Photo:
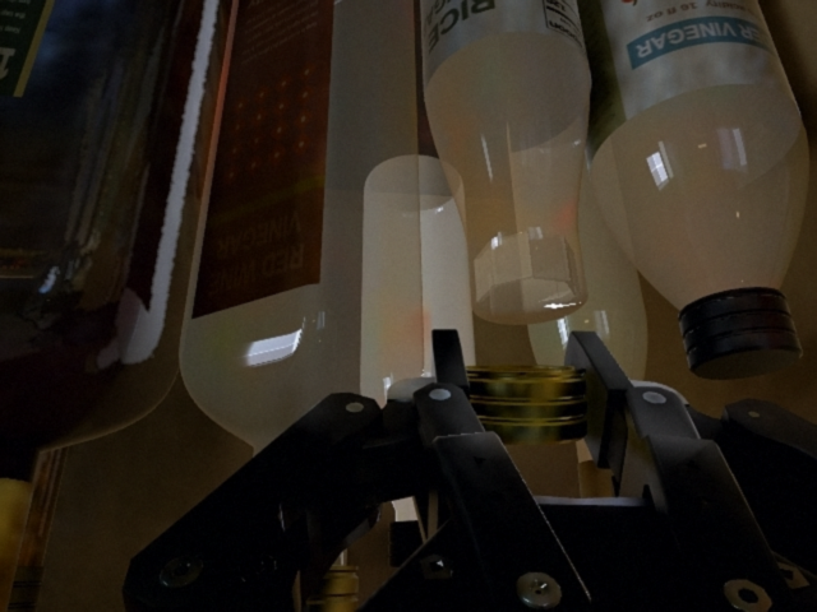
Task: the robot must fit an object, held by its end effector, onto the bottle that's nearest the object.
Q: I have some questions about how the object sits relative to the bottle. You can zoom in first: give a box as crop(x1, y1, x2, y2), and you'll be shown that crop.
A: crop(380, 180, 640, 440)
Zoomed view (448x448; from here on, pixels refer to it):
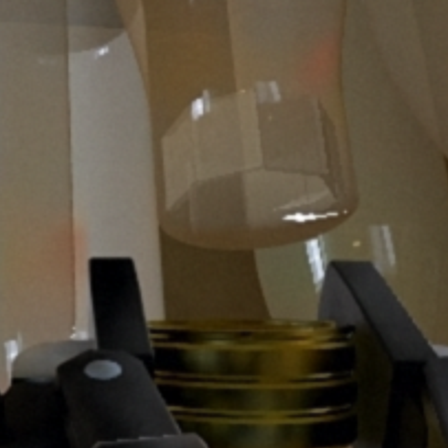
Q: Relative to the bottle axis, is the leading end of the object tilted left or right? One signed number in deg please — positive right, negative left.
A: 5
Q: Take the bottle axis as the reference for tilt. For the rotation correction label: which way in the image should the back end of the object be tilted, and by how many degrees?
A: Right, 5°
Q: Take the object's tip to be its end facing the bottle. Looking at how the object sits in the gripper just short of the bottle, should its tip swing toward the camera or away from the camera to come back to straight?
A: Its tip should swing 21° away from the camera.
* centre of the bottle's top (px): (256,212)
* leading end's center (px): (240,323)
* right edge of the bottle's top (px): (360,201)
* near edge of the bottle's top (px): (253,167)
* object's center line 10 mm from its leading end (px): (241,388)
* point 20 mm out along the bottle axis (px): (270,328)
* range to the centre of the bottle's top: 16.8 cm
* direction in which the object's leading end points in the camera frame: [0.00, -1.00, 0.05]
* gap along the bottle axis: 19 mm
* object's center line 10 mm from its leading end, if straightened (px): (247,386)
